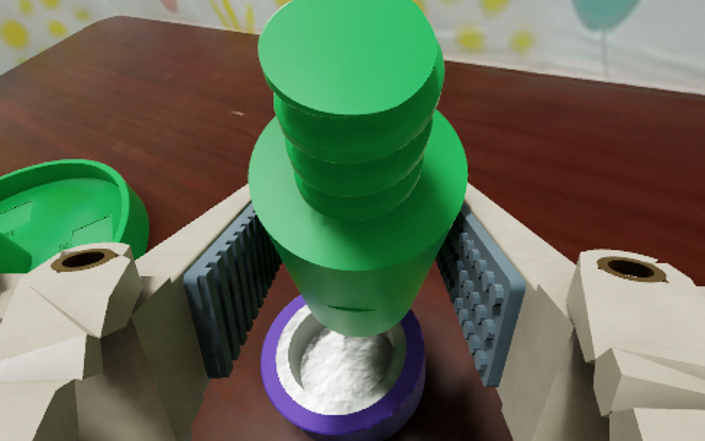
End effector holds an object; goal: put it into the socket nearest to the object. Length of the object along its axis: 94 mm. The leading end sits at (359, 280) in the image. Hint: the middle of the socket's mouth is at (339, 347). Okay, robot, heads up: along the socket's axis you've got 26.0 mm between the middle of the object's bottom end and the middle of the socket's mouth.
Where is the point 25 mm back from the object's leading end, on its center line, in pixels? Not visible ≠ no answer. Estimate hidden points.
(358, 253)
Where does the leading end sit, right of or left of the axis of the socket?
right
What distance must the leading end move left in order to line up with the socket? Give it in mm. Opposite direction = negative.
16
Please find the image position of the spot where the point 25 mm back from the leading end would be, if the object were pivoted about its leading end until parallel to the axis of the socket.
(346, 235)
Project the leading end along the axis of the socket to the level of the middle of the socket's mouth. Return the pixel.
(368, 315)
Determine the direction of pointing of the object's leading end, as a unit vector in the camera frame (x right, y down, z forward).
[0.04, 0.30, 0.95]
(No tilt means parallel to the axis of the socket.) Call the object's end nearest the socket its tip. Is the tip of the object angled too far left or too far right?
Too far left
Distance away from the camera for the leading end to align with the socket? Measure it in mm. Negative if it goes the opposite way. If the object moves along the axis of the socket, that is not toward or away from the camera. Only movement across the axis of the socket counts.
-9
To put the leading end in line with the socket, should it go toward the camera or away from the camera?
toward
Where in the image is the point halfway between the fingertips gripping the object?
(358, 216)
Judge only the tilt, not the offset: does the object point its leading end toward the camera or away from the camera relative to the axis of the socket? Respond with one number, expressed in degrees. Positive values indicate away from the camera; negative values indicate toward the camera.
18
